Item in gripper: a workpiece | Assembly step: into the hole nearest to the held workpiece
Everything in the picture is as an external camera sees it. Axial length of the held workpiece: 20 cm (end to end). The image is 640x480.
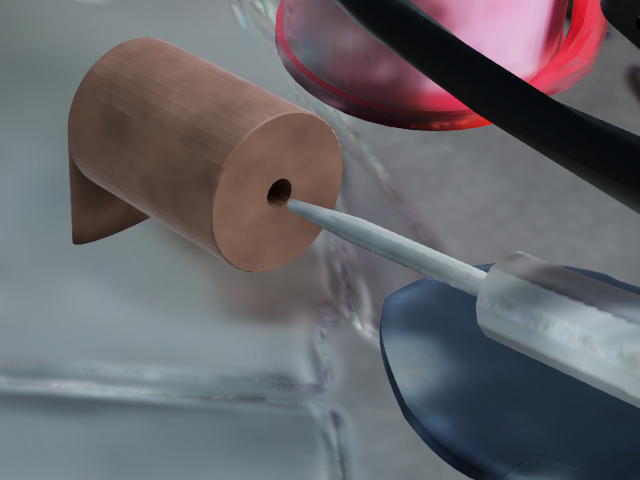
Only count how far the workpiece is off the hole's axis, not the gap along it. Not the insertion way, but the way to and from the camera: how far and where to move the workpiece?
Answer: 3.7 mm closer to the camera
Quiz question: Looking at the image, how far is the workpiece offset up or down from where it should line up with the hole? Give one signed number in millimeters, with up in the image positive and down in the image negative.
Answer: -0.9 mm
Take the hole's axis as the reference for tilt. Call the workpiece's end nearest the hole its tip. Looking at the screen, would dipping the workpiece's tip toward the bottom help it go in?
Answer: No
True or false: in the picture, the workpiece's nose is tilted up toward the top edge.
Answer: False
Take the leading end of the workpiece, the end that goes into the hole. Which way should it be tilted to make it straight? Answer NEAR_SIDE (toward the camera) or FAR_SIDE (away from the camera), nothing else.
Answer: NEAR_SIDE
